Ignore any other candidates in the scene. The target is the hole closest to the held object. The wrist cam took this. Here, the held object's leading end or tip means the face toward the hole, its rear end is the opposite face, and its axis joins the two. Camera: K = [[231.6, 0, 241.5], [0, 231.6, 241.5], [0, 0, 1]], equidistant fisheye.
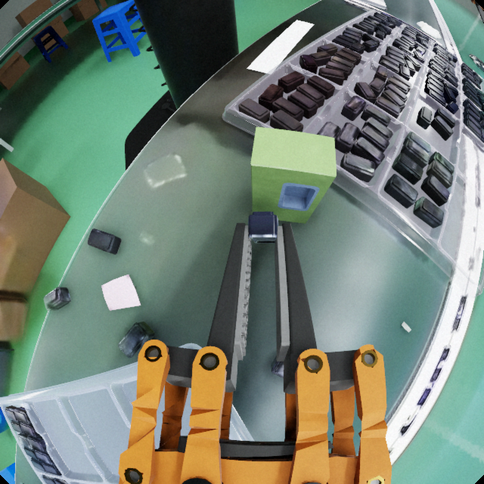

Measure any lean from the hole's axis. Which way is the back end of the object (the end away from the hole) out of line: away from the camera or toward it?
Away from the camera
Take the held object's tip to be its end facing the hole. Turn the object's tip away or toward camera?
away
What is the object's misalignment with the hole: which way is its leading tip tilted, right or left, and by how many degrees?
Left, 6 degrees
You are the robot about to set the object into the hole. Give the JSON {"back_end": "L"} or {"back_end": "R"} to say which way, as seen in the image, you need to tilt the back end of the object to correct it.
{"back_end": "L"}
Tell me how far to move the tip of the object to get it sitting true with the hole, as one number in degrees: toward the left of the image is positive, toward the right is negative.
-6°
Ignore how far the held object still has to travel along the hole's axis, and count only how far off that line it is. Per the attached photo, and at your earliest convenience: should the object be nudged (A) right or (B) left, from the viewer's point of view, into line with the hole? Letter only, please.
A
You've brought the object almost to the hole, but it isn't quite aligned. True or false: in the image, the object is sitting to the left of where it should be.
True
